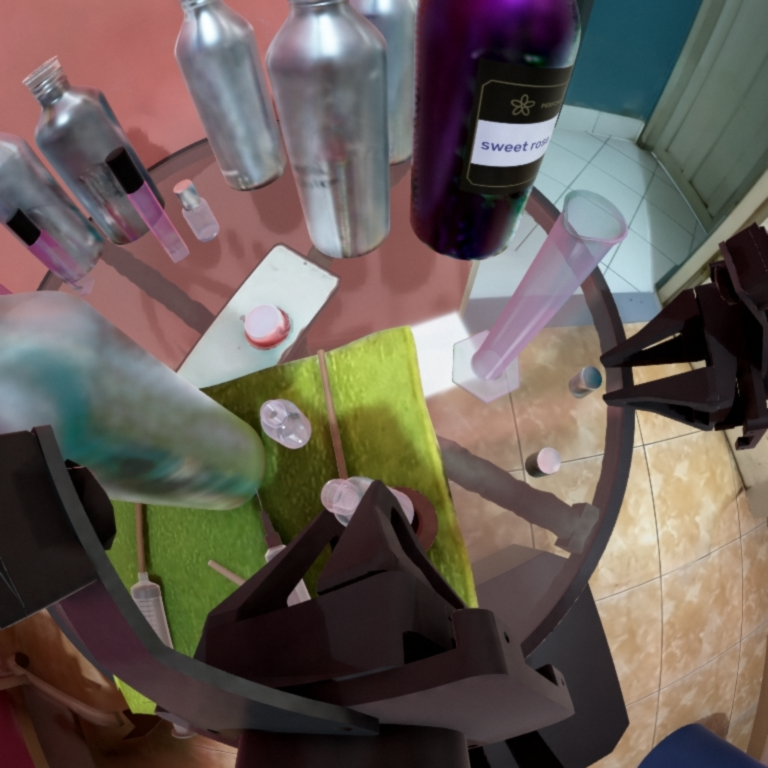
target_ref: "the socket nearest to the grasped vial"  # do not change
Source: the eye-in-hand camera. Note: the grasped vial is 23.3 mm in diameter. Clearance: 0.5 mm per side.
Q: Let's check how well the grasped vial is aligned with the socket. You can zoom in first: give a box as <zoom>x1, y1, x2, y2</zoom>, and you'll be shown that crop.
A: <zoom>300, 380, 500, 580</zoom>
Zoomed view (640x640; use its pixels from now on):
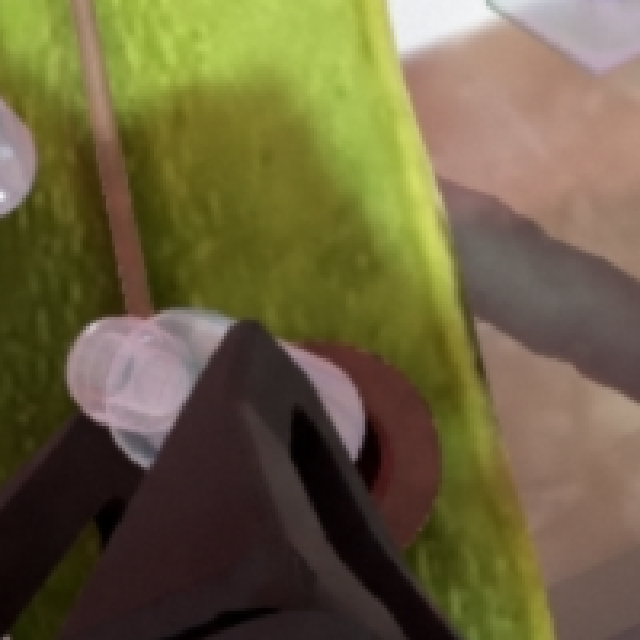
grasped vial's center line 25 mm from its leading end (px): (219, 404)
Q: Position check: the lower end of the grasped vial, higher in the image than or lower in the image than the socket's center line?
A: higher
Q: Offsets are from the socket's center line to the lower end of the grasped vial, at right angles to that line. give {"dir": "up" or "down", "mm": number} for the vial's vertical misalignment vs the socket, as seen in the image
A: {"dir": "up", "mm": 5.6}
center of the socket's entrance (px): (317, 463)
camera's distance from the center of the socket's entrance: 19.7 cm
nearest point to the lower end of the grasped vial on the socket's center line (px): (318, 465)
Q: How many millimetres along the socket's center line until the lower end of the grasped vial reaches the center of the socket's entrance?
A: Can't tell exactly from nearly end-on: about 0 to 12 mm. A side view would settle it.
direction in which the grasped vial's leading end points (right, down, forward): [0.48, 0.43, 0.76]
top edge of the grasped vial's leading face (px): (306, 360)
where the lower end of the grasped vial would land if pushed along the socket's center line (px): (301, 429)
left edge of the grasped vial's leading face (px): (238, 435)
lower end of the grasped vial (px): (301, 430)
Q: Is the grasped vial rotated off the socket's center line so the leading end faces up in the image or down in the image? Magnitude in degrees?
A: down, 9.1 deg
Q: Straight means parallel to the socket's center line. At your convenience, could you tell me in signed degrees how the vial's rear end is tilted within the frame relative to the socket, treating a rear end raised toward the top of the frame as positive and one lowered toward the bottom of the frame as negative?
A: +9.1°
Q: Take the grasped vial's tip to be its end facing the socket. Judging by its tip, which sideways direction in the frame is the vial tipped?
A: Right
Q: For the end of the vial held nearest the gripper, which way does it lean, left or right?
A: left
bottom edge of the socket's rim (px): (317, 537)
